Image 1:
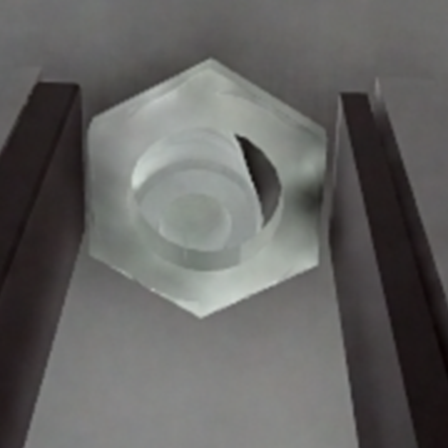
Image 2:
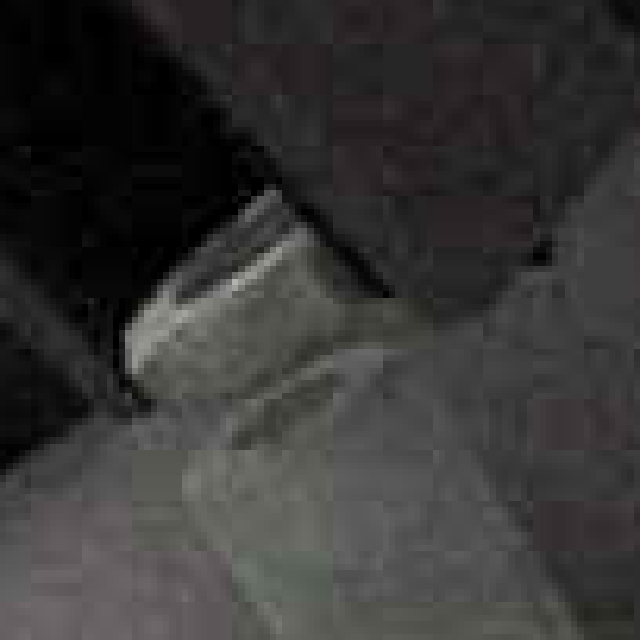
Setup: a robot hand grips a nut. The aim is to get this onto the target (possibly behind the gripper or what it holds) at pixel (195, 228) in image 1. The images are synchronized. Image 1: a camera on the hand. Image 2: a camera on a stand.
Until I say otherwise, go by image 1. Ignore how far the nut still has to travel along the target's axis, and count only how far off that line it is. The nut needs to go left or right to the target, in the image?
Left
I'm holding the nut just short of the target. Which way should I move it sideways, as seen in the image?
Left.
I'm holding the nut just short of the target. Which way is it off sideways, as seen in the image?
Right.
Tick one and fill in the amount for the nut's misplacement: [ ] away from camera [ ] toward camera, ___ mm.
Toward camera, 4.5 mm
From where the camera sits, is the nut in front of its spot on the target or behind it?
in front
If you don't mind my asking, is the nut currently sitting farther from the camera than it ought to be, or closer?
closer
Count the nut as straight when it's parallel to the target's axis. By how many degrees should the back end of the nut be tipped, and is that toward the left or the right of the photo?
7°, toward the right.
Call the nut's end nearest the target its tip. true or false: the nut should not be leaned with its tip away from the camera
false
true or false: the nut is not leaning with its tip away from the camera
true
